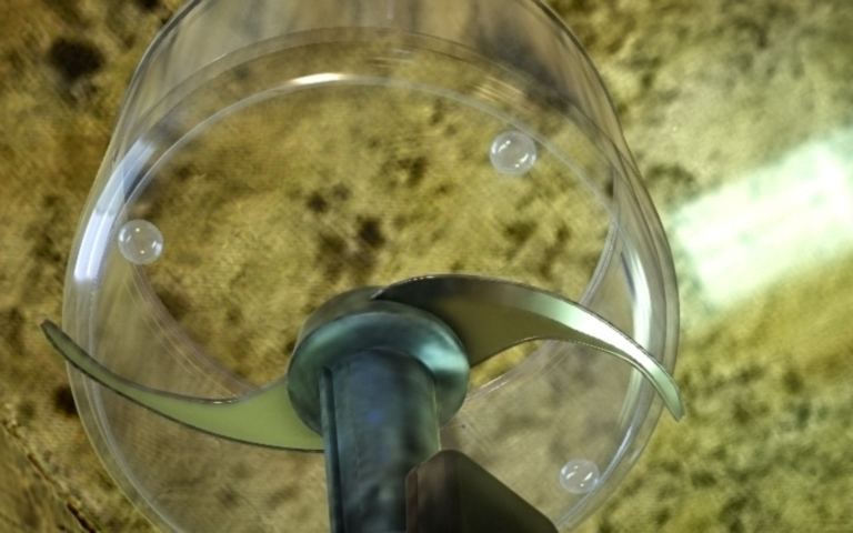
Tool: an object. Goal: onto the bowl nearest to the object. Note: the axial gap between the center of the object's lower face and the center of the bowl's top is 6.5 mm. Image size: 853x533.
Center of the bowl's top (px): (375, 364)
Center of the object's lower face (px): (376, 347)
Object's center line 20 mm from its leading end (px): (380, 427)
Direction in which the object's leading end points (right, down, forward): [-0.07, -0.53, 0.85]
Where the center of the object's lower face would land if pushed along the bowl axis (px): (376, 331)

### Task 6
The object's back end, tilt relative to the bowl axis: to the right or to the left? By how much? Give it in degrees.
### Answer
Right, 1.4°

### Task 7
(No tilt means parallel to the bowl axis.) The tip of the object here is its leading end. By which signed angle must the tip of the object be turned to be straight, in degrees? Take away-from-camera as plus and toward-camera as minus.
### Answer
+10.6°

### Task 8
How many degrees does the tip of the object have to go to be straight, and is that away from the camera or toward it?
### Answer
10.6°, away from the camera

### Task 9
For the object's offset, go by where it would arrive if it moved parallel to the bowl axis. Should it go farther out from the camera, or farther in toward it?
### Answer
Farther out from the camera, 6 mm.

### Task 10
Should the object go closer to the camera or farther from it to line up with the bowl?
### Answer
Farther
